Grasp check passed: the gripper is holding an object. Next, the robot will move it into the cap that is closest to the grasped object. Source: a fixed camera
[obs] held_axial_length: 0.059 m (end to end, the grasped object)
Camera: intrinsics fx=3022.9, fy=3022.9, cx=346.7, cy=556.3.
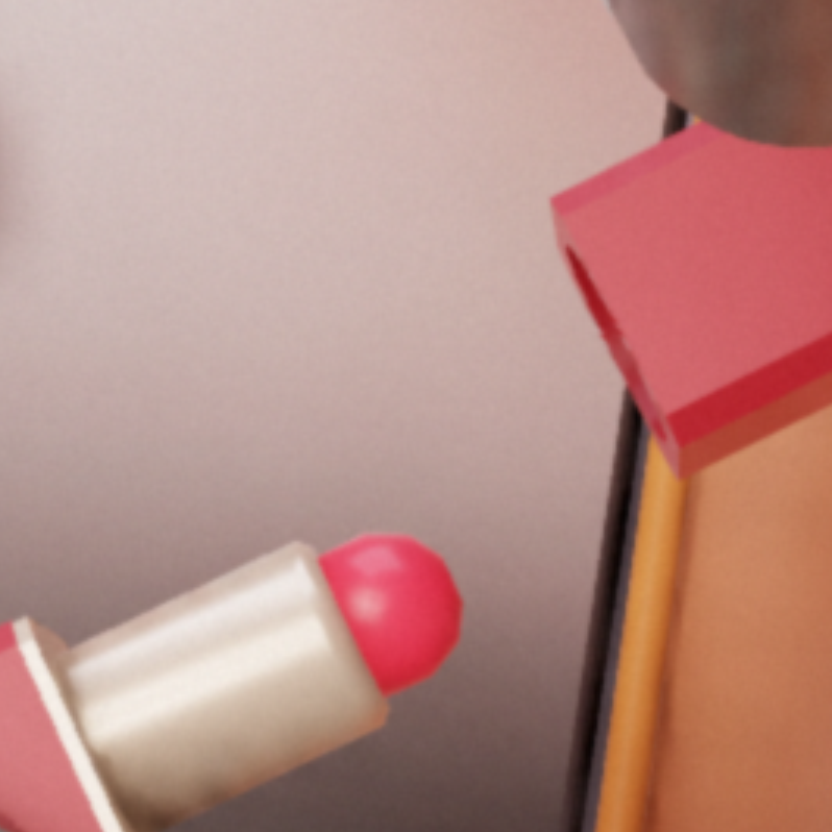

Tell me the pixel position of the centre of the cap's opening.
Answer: (615, 343)

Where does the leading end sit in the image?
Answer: (451, 578)

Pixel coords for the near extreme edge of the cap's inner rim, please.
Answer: (622, 337)

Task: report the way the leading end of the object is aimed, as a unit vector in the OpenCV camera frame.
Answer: [0.90, -0.43, -0.01]

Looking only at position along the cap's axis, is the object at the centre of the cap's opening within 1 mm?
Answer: No

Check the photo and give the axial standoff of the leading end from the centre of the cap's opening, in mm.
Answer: 18.8 mm

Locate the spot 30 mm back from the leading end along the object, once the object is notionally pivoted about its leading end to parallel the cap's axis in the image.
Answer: (99, 756)

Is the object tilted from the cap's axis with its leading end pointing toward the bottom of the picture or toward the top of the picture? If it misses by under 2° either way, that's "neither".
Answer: neither

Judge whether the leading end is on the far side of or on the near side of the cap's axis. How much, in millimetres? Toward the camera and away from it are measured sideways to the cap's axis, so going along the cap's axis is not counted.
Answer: Hard to tell from this view: probably between 3.0 mm to the near side and 11.0 mm to the far side. A closer look or another angle would help.

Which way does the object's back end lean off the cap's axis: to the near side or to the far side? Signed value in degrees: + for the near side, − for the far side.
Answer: 1.5
